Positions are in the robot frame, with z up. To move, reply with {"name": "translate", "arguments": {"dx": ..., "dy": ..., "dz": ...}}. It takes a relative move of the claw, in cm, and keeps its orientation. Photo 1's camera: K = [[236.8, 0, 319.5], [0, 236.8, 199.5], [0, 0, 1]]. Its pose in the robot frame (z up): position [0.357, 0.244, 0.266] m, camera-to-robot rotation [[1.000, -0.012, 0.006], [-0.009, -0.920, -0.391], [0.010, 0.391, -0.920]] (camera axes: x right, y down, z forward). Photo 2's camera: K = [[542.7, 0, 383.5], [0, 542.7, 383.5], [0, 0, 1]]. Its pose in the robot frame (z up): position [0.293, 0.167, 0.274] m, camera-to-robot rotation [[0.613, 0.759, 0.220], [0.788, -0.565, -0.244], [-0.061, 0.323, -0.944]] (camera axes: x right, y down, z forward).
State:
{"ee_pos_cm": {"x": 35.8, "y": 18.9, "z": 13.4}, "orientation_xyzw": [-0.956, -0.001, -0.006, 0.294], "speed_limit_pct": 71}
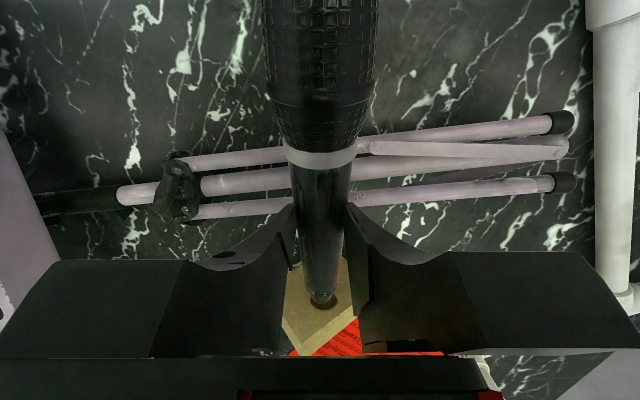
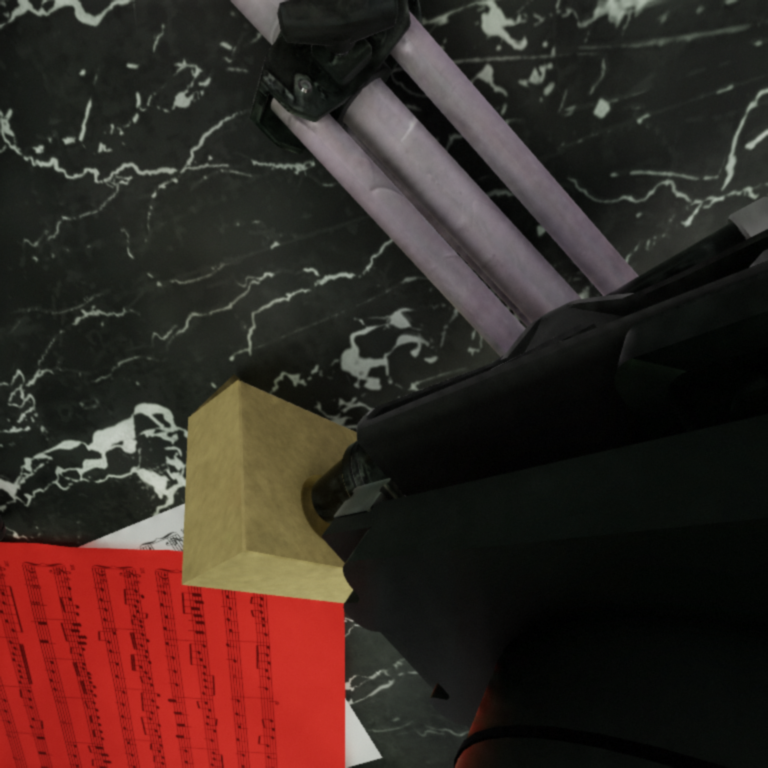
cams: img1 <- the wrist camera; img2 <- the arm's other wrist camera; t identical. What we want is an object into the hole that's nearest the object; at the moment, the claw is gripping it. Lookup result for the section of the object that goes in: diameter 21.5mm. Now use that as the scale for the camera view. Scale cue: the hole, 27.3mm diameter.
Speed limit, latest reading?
71%
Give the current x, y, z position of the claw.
{"x": 35.8, "y": 18.9, "z": 13.4}
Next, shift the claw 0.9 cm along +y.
{"name": "translate", "arguments": {"dx": 0.0, "dy": 0.9, "dz": 0.0}}
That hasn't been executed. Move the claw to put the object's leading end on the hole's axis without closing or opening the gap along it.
{"name": "translate", "arguments": {"dx": 0.2, "dy": 0.0, "dz": 0.0}}
